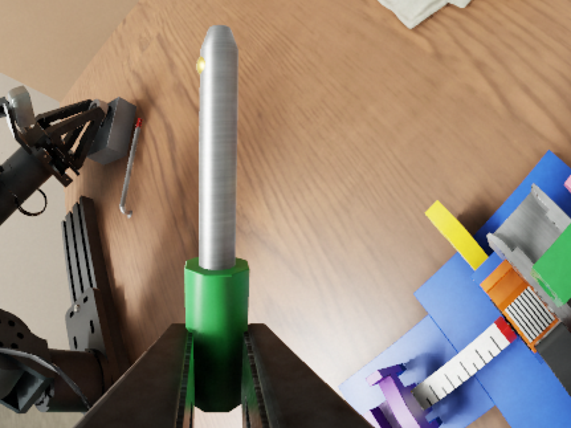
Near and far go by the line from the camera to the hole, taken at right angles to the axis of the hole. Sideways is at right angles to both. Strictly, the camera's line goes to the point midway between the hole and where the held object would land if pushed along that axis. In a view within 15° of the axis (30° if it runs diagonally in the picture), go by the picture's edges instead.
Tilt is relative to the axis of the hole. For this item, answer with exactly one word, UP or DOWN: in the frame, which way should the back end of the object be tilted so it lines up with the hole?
UP

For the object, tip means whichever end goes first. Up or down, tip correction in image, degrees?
Down 6°

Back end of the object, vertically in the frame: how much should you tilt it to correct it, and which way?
6°, up
